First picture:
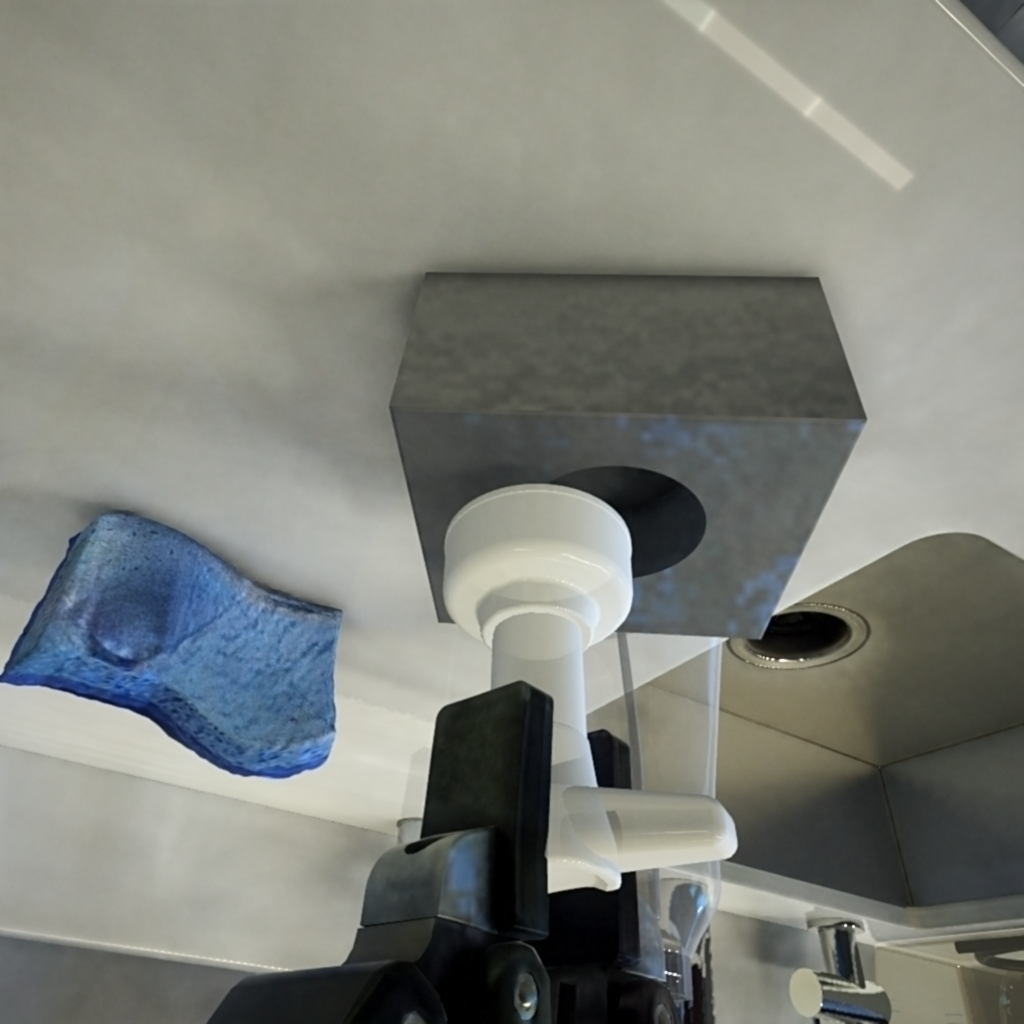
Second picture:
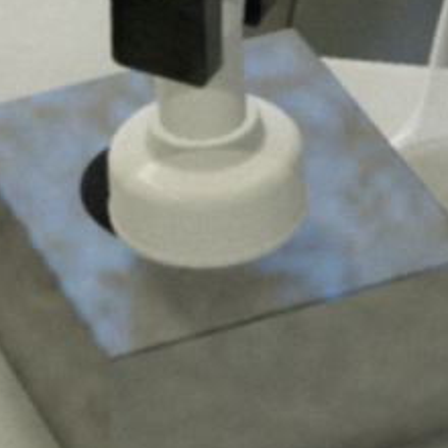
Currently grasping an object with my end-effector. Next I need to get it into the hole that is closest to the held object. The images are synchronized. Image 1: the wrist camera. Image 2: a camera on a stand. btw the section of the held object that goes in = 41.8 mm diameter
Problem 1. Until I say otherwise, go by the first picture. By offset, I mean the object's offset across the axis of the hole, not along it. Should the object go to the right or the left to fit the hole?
It should go to the right.

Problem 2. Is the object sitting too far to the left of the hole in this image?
Yes

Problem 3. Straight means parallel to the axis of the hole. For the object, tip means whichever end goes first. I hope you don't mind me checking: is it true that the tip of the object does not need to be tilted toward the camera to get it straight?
No

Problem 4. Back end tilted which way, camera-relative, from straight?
Toward the camera.

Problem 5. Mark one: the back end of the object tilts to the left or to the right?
right

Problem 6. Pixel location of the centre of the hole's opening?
(611, 528)

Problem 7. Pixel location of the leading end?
(537, 547)

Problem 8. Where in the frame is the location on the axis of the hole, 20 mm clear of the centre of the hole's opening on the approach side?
(612, 602)

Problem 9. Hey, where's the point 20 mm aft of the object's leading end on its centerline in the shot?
(536, 622)

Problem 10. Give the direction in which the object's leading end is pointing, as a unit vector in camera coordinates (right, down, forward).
[0.03, -0.74, 0.67]

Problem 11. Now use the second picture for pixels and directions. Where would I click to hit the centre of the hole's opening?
(179, 187)

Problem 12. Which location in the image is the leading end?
(209, 207)

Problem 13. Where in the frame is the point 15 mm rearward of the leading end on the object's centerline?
(205, 148)

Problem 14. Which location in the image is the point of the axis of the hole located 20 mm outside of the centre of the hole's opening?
(179, 112)

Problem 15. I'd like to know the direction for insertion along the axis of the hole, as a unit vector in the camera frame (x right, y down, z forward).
[0.00, 0.78, 0.63]

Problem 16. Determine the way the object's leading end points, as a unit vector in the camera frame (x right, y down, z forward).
[0.07, 0.79, 0.61]

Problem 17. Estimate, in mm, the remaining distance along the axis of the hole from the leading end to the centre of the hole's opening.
6.9 mm

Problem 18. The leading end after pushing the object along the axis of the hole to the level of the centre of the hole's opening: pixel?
(209, 233)

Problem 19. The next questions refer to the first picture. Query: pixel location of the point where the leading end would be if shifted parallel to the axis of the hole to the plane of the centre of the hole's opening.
(539, 523)

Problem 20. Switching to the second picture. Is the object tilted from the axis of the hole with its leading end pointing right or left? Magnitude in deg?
Right, 4°

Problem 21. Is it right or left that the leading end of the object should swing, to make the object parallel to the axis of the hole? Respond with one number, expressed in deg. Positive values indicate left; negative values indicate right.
4
